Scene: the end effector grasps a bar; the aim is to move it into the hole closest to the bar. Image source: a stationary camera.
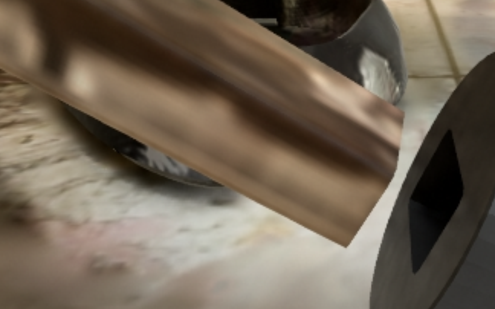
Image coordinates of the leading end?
[376, 176]
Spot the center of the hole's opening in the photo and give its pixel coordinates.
[432, 197]
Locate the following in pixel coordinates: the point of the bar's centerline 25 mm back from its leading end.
[276, 118]
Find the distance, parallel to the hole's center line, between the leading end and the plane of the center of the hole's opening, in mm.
13.6 mm
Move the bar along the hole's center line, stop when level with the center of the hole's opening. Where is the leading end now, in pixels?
[429, 199]
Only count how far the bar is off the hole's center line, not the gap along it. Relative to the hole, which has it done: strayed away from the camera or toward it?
away
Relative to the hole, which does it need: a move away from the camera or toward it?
toward
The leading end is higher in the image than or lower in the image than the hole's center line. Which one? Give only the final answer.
lower
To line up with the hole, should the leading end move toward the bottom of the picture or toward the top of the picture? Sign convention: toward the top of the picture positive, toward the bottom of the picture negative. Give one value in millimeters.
0.7
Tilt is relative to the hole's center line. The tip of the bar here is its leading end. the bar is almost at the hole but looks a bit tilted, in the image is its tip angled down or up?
its tip is angled down.
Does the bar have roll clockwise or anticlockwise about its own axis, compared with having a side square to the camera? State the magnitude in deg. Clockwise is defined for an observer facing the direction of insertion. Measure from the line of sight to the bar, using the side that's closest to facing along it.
25 degrees clockwise
